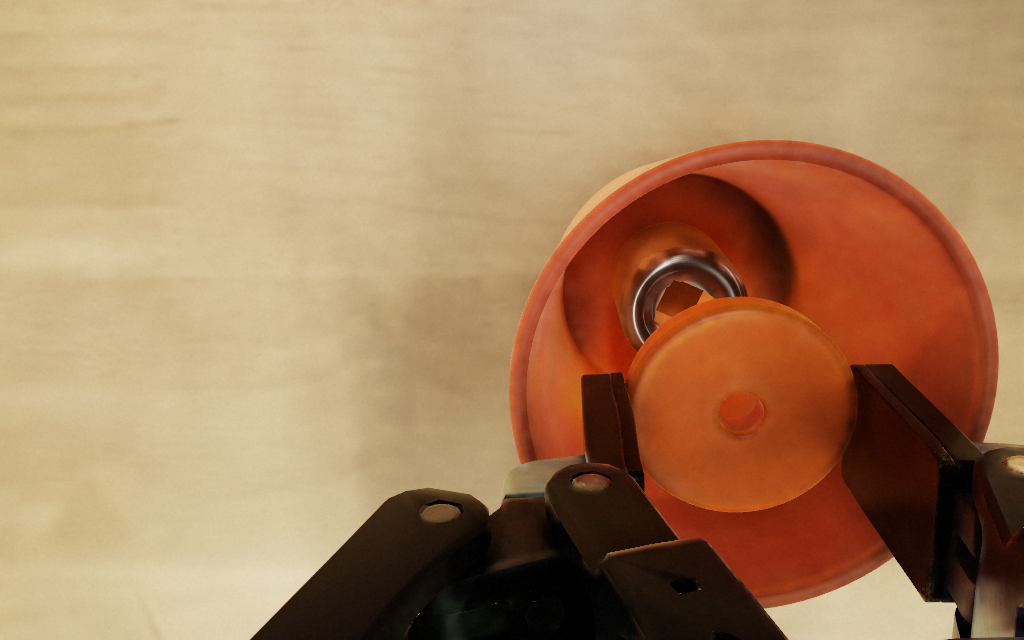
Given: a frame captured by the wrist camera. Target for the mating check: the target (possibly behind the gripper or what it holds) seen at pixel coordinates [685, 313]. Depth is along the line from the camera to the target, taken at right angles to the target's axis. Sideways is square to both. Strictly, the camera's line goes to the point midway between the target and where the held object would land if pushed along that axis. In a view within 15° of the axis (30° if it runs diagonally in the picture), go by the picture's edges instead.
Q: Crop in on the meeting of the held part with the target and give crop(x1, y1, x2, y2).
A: crop(590, 210, 1020, 640)
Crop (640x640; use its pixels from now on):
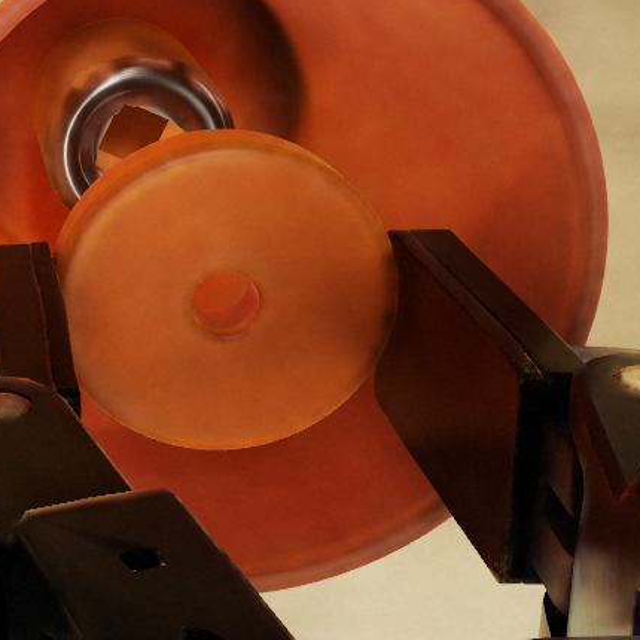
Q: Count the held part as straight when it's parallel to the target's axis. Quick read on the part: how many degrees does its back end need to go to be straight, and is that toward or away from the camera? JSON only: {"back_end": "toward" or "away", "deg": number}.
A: {"back_end": "toward", "deg": 3}
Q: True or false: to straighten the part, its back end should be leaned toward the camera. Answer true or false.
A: true
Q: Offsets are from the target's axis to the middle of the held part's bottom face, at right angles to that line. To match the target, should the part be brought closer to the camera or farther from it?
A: Closer
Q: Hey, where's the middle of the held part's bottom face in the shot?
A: x=212, y=279
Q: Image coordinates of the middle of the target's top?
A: x=142, y=153
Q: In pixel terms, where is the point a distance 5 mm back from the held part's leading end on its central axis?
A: x=222, y=296
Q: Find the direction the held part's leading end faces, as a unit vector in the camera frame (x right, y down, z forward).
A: [0.01, -0.30, 0.95]
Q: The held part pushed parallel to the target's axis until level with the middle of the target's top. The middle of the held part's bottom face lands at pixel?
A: x=155, y=180
